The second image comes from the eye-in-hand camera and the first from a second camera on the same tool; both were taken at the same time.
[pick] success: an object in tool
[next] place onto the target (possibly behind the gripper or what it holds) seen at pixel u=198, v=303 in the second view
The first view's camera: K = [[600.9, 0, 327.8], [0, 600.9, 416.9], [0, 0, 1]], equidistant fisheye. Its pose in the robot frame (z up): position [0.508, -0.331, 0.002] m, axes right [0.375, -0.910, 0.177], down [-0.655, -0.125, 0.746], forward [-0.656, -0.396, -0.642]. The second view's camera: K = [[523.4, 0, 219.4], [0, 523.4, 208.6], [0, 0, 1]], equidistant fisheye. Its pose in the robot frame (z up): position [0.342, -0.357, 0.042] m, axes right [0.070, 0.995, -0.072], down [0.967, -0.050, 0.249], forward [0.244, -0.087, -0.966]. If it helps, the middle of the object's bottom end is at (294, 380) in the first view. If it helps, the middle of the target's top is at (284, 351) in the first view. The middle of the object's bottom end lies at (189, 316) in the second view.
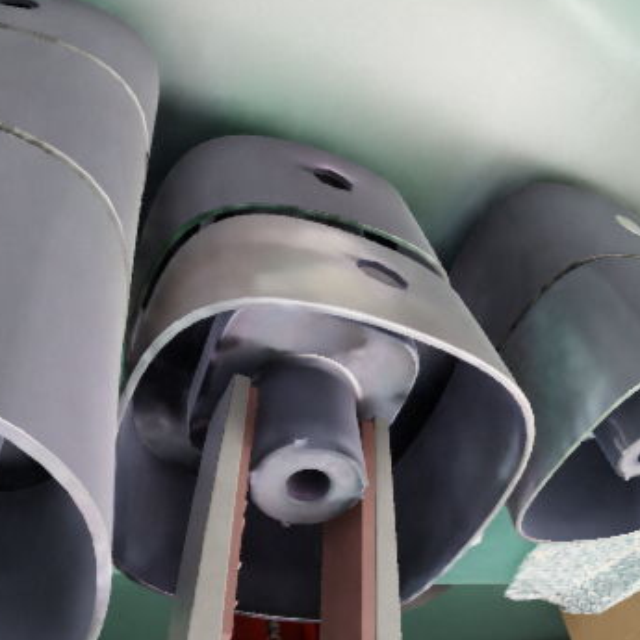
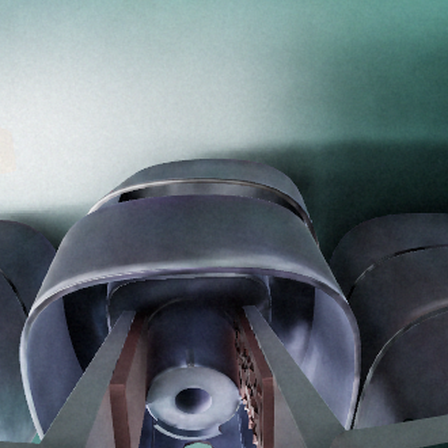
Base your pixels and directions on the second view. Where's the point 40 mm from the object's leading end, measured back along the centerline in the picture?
(193, 407)
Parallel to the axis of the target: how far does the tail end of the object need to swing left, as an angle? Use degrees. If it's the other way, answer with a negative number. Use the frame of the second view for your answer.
10
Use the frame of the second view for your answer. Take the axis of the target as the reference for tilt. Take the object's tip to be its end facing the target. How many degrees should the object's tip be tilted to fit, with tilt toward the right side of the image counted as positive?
10°
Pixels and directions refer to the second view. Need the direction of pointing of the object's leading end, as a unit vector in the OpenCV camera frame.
[-0.07, -0.39, 0.92]
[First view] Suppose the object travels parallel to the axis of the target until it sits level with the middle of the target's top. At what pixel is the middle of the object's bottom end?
(289, 353)
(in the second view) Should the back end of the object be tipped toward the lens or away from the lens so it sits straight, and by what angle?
Toward the lens, 6°
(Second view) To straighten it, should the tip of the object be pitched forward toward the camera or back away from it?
The tip should be pitched back away from the camera.
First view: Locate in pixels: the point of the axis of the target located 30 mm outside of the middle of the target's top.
(301, 440)
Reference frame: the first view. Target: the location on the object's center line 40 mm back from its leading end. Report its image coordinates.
(309, 493)
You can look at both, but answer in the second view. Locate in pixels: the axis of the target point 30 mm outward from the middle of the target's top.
(186, 348)
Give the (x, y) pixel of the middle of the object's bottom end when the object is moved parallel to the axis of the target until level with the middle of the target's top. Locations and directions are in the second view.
(193, 303)
